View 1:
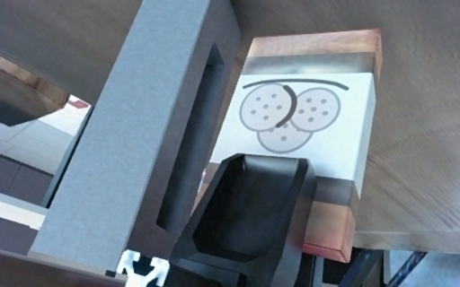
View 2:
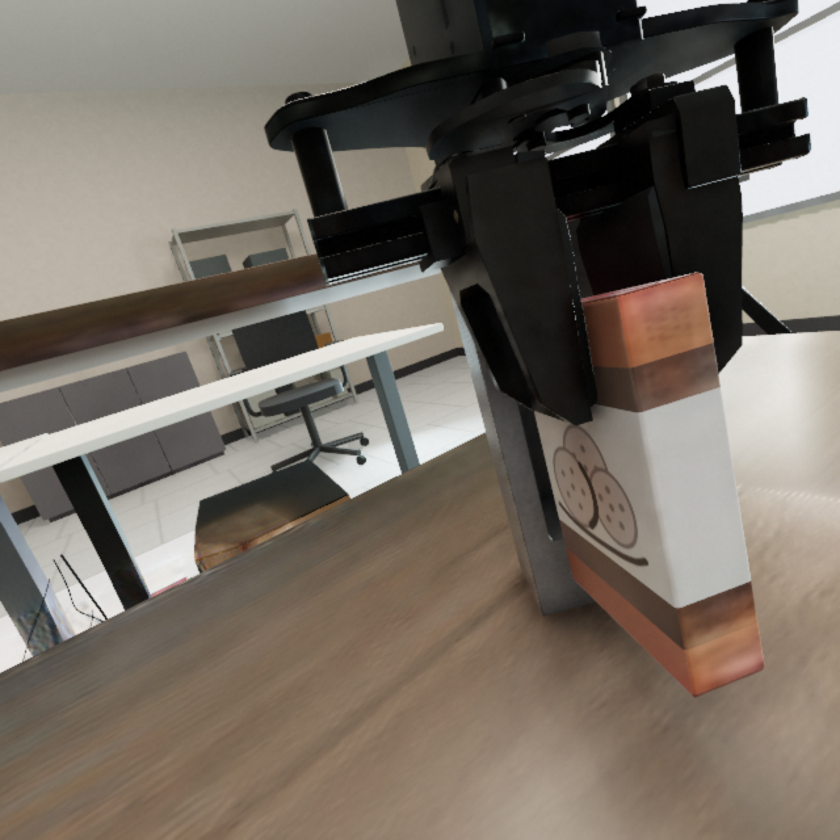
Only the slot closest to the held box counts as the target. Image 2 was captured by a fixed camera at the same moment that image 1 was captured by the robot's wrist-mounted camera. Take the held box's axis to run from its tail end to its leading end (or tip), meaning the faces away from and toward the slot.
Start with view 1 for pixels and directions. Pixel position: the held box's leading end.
(233, 126)

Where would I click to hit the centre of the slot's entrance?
(196, 131)

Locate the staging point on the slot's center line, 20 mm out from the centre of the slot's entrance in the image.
(246, 135)

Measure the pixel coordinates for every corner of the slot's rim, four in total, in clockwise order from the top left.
(213, 39), (225, 65), (176, 236), (155, 224)

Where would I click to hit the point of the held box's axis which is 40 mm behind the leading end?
(344, 133)

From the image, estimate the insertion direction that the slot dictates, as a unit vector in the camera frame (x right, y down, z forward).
[-0.94, -0.08, 0.34]

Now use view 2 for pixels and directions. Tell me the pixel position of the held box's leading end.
(570, 448)

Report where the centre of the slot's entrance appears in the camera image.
(551, 423)

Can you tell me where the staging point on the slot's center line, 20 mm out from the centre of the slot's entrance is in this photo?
(575, 443)

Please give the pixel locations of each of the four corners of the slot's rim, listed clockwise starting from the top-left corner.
(493, 303), (552, 285), (601, 528), (550, 542)

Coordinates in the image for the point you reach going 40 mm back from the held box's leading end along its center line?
(672, 491)

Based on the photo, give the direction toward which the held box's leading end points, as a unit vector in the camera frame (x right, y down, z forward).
[-0.16, -0.14, 0.98]

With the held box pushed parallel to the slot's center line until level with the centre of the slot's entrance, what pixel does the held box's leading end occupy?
(553, 433)

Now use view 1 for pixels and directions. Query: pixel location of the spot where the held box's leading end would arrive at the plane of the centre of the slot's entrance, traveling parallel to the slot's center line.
(198, 124)

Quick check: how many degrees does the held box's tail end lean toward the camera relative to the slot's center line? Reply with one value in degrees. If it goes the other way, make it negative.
9

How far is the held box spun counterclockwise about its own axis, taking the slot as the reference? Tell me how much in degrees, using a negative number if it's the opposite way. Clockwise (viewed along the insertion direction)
-1

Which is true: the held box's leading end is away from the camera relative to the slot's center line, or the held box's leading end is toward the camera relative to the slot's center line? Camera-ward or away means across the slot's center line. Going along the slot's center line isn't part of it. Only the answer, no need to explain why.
away

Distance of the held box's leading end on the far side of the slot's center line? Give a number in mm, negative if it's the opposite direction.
1.6
